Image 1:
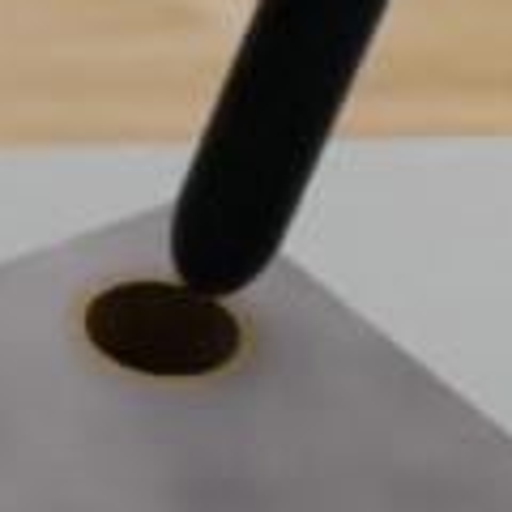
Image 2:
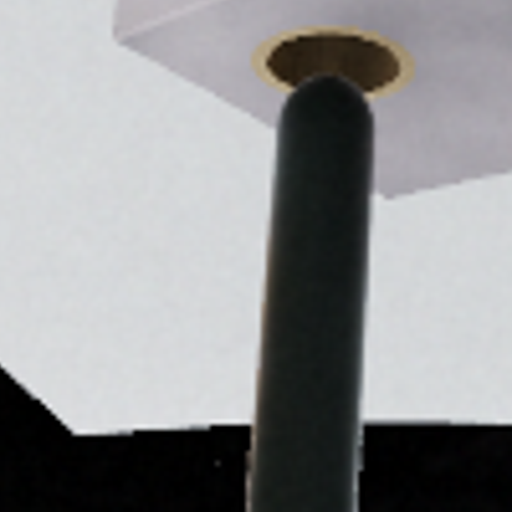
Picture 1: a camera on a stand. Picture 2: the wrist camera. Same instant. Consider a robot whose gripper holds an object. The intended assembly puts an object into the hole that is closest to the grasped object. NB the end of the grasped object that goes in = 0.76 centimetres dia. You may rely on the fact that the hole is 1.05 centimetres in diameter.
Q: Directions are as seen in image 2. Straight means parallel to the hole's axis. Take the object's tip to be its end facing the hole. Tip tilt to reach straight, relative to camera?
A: 11.6° toward the camera.
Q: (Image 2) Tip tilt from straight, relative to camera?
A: 11.6° away from the camera.
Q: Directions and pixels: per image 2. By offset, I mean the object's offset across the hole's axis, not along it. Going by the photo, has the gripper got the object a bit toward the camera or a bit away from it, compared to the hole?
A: A bit toward the camera, 2.1 mm.
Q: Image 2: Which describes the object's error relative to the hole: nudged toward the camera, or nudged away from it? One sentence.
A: It's nudged toward the camera.
